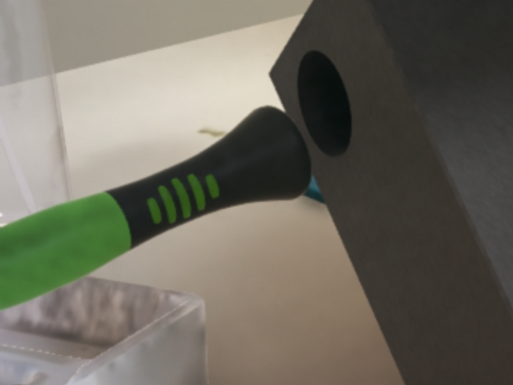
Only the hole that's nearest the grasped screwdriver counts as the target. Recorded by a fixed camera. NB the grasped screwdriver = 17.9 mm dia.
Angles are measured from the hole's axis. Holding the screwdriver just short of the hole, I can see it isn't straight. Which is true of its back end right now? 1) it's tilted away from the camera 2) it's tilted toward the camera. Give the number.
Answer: 2

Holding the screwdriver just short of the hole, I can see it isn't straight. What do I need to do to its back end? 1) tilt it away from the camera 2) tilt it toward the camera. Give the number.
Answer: 1

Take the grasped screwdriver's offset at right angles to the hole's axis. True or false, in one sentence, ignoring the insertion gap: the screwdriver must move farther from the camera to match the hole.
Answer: True, it must move farther from the camera.

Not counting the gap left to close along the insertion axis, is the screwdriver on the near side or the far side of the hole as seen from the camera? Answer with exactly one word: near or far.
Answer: near

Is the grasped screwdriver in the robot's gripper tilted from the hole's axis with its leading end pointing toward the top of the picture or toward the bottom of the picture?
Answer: up

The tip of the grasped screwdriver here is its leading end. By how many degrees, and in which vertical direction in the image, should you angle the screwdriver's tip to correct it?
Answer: 8° down
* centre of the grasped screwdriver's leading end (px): x=290, y=147
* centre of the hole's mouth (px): x=323, y=104
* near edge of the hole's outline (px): x=348, y=97
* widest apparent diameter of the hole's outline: 110 px
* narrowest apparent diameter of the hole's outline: 49 px
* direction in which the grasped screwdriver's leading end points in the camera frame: [0.78, -0.34, 0.53]
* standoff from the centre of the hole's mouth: 11 mm
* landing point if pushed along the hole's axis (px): x=341, y=134
